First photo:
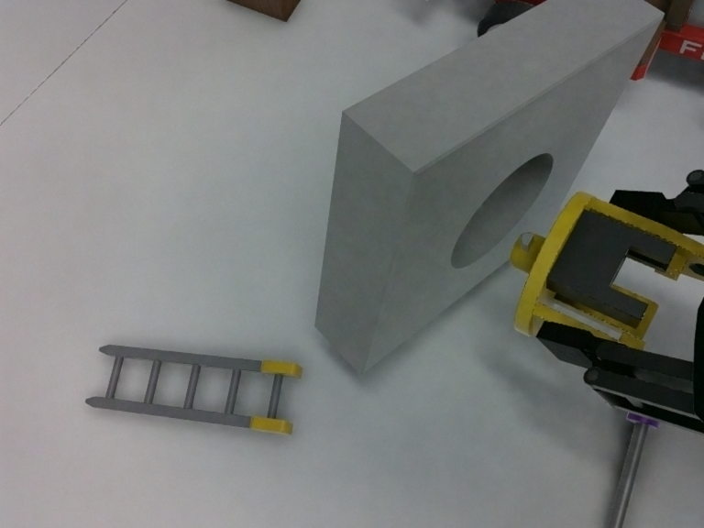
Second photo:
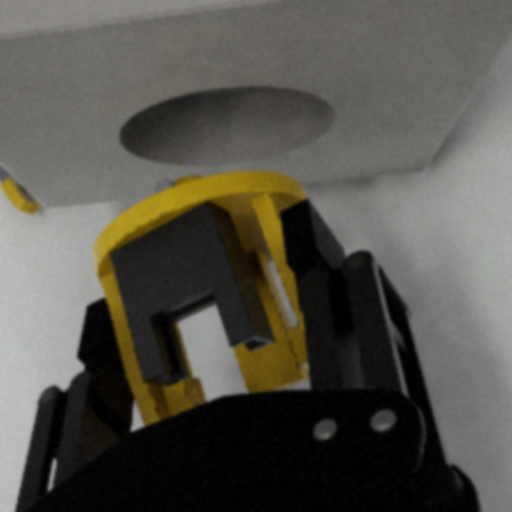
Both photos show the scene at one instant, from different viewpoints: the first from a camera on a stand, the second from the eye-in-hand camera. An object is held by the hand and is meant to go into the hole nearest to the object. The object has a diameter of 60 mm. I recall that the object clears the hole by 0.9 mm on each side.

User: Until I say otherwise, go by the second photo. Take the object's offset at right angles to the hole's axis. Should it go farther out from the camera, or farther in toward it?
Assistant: Farther out from the camera, 3.6 mm.
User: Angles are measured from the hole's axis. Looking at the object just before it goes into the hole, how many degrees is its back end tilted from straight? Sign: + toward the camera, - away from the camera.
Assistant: +10°
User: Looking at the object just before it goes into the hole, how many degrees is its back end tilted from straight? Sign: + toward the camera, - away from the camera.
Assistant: +10°
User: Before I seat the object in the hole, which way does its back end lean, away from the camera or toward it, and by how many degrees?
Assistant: Toward the camera, by 10 degrees.
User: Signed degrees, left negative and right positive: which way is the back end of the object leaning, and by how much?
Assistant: +13°
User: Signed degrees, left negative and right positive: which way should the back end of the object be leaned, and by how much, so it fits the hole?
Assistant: -13°
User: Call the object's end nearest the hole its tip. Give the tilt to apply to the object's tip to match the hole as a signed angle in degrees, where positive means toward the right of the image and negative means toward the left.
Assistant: +13°
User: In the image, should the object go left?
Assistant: No
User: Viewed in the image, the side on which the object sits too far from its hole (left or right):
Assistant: Left
